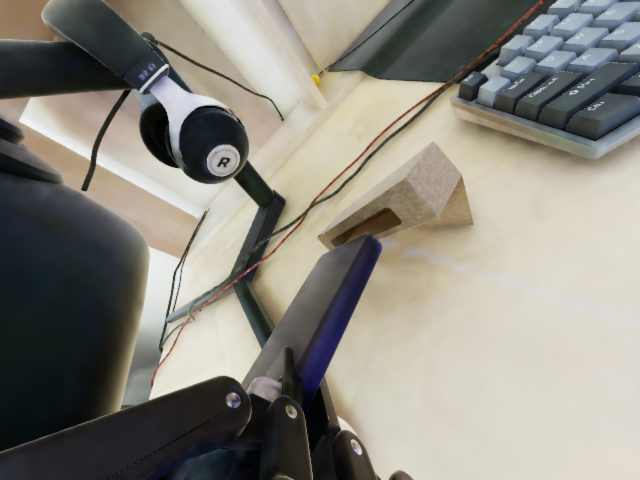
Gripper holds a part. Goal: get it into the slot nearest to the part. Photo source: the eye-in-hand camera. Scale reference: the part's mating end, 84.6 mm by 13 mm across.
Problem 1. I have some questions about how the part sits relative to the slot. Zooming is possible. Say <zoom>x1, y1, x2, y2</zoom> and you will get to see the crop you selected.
<zoom>190, 160, 440, 410</zoom>
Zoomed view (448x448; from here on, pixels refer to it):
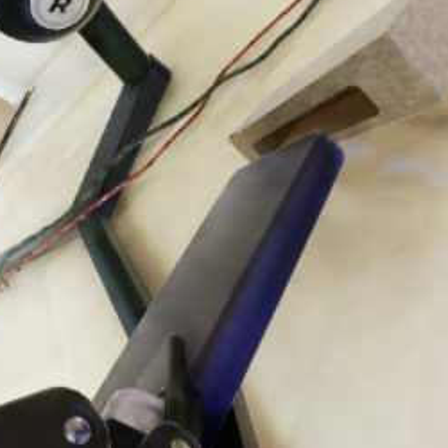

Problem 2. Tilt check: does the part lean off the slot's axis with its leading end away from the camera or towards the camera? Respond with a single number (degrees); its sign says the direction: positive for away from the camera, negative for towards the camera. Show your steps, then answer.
If it were straight, the part would be seen about 61° from end-on
It's seen about 65° from end-on
Its rear end leans 65 - 61 = 4° away from the camera, so its leading end points towards the camera
=> -4

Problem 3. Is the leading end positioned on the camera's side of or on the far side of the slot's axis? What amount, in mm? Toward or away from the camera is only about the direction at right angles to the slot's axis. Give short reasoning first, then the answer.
Leading end at (280, 158), slot at (299, 131)
Gap along the axis ≈ 16.2 mm
Pushed straight in, it lands at (299, 134)
Its miss has a component of 1.9 px away from the camera
Scale that way ≈ 1.25 px/mm
Offset = 1.9 / 1.25 = 1.5 mm
=> Far side, 1.5 mm

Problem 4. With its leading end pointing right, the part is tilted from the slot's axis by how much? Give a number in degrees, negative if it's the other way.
-8
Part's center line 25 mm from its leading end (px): (253, 207)
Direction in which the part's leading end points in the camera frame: [0.50, -0.77, 0.40]
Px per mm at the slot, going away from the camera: 1.3
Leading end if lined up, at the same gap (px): (280, 156)
